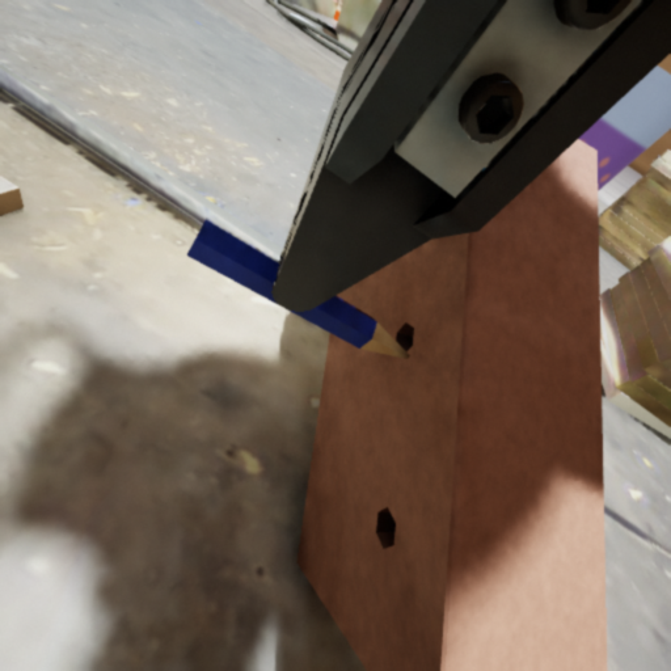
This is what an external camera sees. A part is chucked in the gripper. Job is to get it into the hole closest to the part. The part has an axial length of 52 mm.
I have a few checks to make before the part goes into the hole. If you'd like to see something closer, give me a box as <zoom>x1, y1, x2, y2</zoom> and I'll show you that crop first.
<zoom>240, 260, 480, 500</zoom>
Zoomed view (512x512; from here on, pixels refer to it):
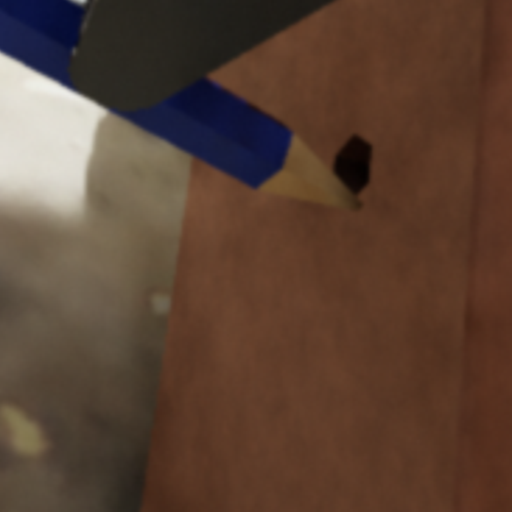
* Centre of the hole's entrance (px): (351, 168)

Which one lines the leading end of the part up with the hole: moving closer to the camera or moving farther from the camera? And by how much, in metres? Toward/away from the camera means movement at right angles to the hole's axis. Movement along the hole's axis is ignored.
Farther, 0.007 m

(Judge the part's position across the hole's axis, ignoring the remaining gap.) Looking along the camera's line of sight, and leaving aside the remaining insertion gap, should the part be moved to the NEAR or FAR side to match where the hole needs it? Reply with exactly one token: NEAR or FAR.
FAR

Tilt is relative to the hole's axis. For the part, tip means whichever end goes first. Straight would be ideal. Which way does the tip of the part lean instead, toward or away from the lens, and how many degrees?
Away from the lens, 6°
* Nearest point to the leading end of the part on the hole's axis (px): (334, 164)

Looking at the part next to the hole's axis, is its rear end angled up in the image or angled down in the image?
Up

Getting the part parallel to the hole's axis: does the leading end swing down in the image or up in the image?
Up
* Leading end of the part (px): (359, 206)
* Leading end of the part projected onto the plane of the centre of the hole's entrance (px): (377, 210)
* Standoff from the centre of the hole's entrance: 0.002 m
